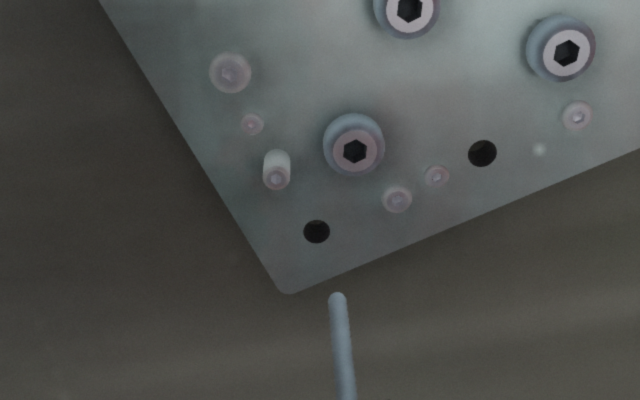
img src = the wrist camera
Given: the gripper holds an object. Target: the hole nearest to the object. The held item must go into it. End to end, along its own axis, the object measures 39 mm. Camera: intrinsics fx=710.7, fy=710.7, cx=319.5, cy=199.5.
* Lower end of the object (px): (336, 298)
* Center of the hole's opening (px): (316, 231)
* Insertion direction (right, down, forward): [-0.03, -0.44, 0.90]
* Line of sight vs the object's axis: 35°
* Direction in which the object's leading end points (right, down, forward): [-0.04, -0.46, 0.89]
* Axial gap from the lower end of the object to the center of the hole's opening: 30.3 mm
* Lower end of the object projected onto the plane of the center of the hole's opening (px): (329, 221)
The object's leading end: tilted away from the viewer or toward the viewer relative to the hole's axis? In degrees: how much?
1° toward
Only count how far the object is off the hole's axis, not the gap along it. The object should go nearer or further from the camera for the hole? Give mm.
Further, 2.4 mm.
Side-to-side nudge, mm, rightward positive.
-3.0 mm
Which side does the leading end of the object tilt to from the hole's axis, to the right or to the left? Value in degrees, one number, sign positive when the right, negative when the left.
0
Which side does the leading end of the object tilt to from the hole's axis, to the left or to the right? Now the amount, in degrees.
0°
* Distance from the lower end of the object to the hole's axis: 3.8 mm
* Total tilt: 1°
